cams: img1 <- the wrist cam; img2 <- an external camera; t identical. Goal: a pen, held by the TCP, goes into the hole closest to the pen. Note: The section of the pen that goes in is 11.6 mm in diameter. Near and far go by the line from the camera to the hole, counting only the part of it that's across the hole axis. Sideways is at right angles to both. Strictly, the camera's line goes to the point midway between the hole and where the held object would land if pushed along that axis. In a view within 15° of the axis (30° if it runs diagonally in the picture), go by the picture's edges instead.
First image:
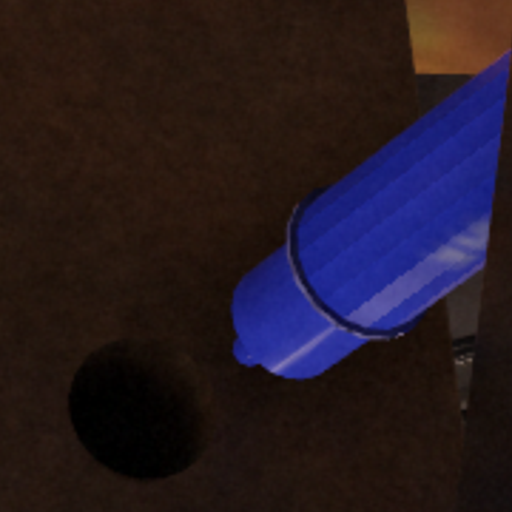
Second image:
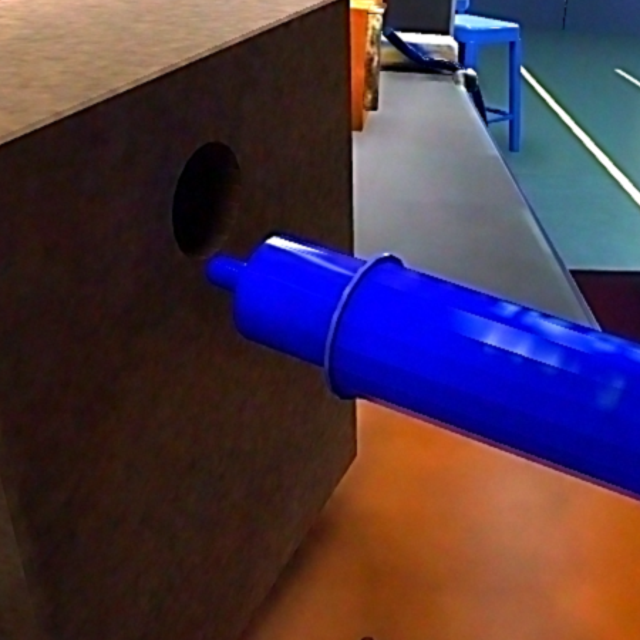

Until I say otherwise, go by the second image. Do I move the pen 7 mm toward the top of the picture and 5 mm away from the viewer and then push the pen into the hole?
Not yet. Tilt the pen's tail end 6 deg toward the top of the picture and 6 deg away from the viewer, pivoting on its leading end. Then make that move, and slide it straight in.
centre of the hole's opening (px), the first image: (144, 407)
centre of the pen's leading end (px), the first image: (241, 354)
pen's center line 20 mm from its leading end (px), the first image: (359, 267)
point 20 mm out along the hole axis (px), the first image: (228, 325)
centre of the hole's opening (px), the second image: (209, 201)
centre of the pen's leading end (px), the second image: (209, 266)
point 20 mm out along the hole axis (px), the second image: (366, 231)
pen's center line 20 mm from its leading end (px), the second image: (365, 320)
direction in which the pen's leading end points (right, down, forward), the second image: [-0.90, -0.25, 0.34]
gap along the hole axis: 5 mm
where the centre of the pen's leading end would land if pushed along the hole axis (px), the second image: (171, 259)
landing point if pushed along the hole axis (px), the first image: (222, 373)
